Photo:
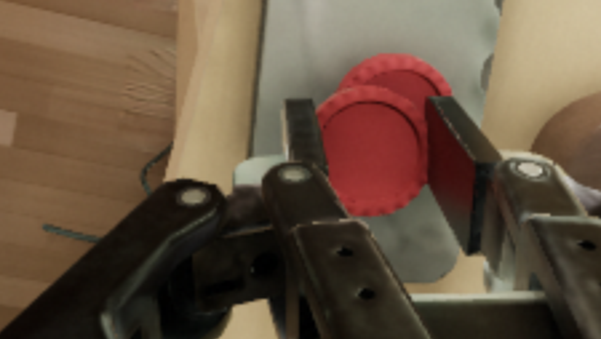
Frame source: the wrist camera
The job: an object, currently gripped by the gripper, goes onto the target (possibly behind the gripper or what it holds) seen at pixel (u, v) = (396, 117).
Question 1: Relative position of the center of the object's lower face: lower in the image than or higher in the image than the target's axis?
lower
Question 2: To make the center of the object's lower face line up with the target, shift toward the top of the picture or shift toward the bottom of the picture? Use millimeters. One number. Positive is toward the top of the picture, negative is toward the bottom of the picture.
+6
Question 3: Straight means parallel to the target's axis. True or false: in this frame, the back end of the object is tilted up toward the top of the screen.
True
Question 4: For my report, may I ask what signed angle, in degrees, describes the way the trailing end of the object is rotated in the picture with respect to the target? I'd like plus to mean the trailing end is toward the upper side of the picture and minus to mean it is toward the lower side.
+12°
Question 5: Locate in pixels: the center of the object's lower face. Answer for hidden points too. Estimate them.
(364, 148)
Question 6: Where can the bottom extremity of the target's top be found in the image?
(393, 174)
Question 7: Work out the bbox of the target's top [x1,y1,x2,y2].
[335, 57, 455, 174]
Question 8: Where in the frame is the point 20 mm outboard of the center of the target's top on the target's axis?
(422, 146)
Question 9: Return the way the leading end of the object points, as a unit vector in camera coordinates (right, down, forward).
[0.00, -0.05, 1.00]
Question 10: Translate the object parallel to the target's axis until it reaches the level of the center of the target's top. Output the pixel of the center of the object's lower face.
(358, 139)
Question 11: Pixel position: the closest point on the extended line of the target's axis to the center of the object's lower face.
(403, 125)
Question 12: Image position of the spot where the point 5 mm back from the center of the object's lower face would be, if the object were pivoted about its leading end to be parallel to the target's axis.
(369, 156)
